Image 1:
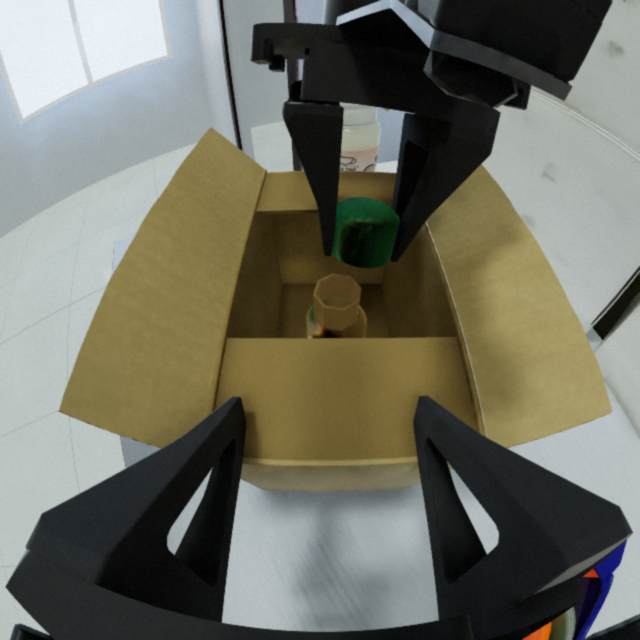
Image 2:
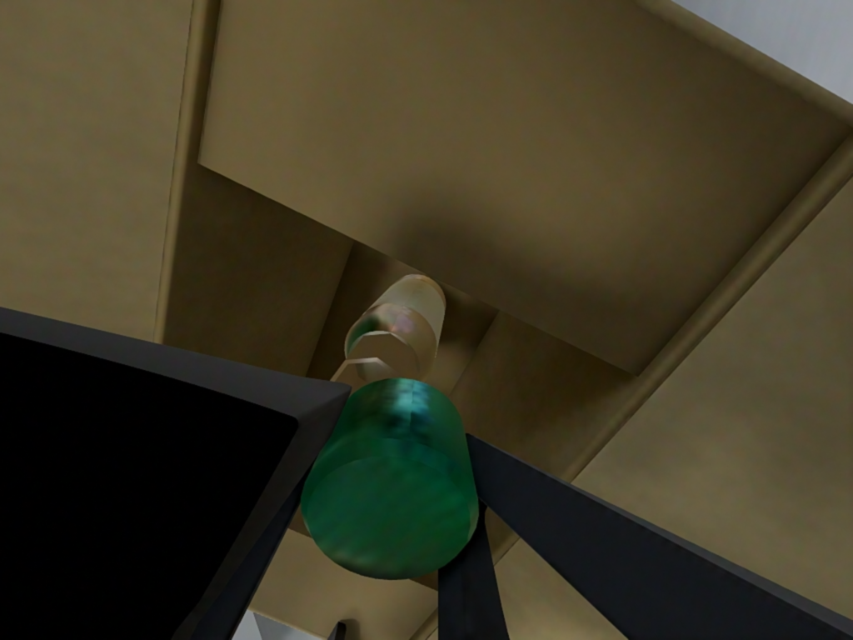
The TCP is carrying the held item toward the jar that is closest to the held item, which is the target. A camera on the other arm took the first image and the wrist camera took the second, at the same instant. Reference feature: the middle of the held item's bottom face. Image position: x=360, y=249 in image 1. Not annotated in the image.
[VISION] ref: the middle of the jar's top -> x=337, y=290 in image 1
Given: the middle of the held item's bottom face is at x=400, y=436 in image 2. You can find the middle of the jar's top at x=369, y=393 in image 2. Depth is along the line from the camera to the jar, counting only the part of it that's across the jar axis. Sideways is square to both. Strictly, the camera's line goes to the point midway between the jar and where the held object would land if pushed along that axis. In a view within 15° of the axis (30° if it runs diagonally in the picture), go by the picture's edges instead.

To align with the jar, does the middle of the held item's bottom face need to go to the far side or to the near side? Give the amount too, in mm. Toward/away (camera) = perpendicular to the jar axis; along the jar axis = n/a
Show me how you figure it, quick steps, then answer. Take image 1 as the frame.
Image 1: leading end at x=360, y=249, jar at x=337, y=290
Image 2: leading end at x=400, y=436, jar at x=369, y=393
Let g be the gap along the axis, d the offset away from image 1's camera, and s the offset to the right in image 1
s ≈ 10.4 mm
In image 1 it looks 22.2 mm out along the axis: 0.65 g + 0.76 d - 0.04 s = 22.2
In image 2 it looks 6.0 mm out along the axis: 0.61 g - 0.79 d + 0.08 s = 6.0
Solving: g = 22.3 mm, d = 10.7 mm
=> 10.7 mm to the near side

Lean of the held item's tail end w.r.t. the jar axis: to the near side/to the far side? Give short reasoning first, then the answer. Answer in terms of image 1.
If it were straight, the held item would be seen about 49° from end-on
It's seen about 56° from end-on
Its tail end leans 56 - 49 = 7° to the far side, so its leading end points to the near side
=> Far side

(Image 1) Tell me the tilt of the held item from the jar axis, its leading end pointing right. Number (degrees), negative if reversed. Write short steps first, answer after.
Leading end at x=360, y=249
20 mm back along its center line: x=367, y=215
If it were straight, that would be at x=364, y=217
The difference has a component of 3.1 px right
At about 2.11 px/mm, that's 3.1 / 2.11 = 1.5 mm
Its tail end leans asin(1.5 / 20) = 4° that way, so its leading end points left
=> -4
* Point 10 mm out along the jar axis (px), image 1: x=338, y=278
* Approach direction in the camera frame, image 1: [0.01, 0.58, 0.81]
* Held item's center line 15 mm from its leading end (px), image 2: x=395, y=486
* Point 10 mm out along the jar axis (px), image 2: x=359, y=412
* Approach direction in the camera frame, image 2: [0.10, -0.35, 0.93]
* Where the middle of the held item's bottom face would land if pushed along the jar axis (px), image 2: x=413, y=386
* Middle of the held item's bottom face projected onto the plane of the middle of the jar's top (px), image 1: x=357, y=278
